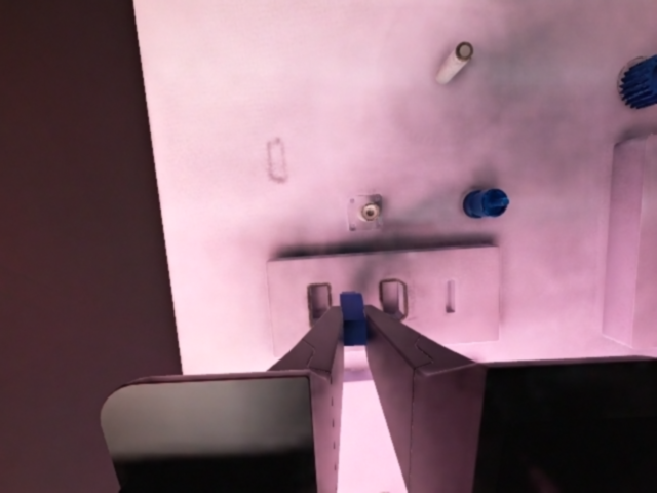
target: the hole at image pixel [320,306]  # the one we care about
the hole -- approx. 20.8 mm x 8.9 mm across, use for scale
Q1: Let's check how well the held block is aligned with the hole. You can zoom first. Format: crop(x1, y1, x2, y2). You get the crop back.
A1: crop(280, 250, 390, 360)
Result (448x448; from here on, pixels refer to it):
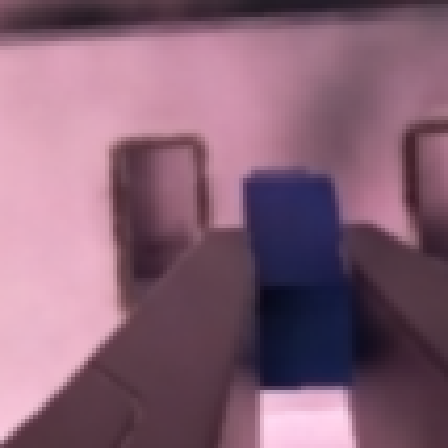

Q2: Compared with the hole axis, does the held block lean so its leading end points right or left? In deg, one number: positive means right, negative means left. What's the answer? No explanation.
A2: 1
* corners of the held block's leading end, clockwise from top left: (250, 168), (307, 167), (310, 321), (253, 323)
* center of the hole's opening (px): (162, 230)

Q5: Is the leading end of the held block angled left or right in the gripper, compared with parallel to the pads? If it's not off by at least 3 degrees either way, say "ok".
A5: ok
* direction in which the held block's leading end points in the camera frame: [0.00, -0.07, 1.00]
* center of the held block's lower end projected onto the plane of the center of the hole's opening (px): (273, 224)

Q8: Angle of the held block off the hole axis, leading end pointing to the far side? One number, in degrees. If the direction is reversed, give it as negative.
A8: 3

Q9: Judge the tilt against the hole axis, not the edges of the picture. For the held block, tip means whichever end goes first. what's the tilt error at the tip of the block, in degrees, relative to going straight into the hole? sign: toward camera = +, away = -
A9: -3°
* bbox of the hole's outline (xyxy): [120, 144, 204, 313]
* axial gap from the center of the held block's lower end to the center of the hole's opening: 7.4 mm
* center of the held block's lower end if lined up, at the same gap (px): (163, 251)
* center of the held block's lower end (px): (280, 245)
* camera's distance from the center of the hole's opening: 13.2 cm
